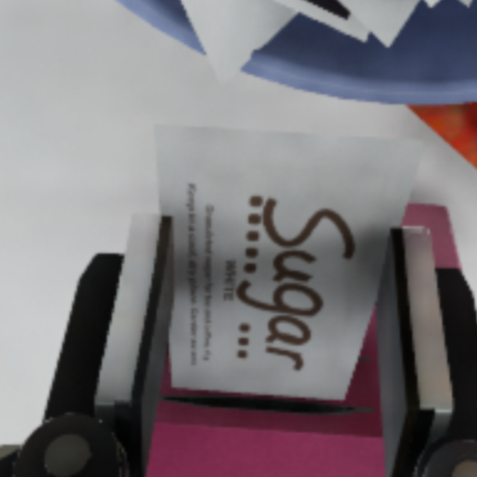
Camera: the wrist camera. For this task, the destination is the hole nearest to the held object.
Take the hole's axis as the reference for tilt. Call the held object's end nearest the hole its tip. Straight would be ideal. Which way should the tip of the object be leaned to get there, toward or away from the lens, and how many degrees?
Toward the lens, 8°
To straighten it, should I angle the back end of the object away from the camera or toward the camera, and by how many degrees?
Away from the camera, 8 degrees
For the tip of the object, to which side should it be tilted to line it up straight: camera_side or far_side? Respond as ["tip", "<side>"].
["tip", "camera_side"]
